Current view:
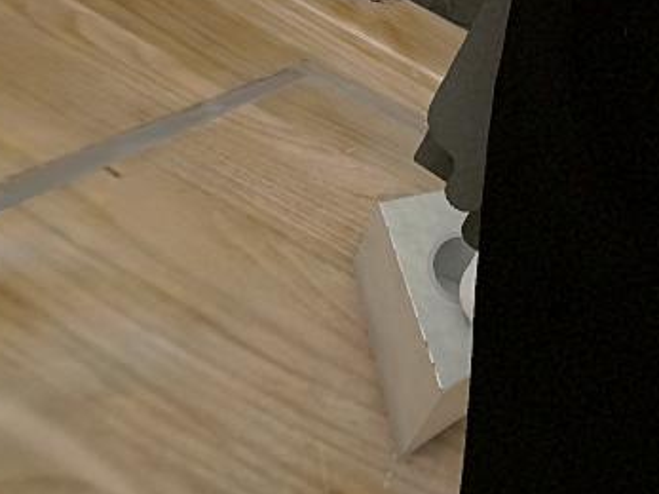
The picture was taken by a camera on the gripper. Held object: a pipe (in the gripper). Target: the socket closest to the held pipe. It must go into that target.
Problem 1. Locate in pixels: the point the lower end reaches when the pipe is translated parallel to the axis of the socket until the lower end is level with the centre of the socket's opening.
[484, 304]

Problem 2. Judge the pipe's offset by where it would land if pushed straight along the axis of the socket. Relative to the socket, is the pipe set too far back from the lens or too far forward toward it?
Too far forward toward the lens, 11.4 mm.

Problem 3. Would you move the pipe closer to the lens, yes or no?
No

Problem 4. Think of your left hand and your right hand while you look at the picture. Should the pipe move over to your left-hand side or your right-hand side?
It should move over to the left-hand side.

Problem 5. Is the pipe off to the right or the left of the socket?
It's off to the right.

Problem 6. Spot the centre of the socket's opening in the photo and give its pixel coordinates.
[465, 265]

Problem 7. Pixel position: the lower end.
[491, 292]
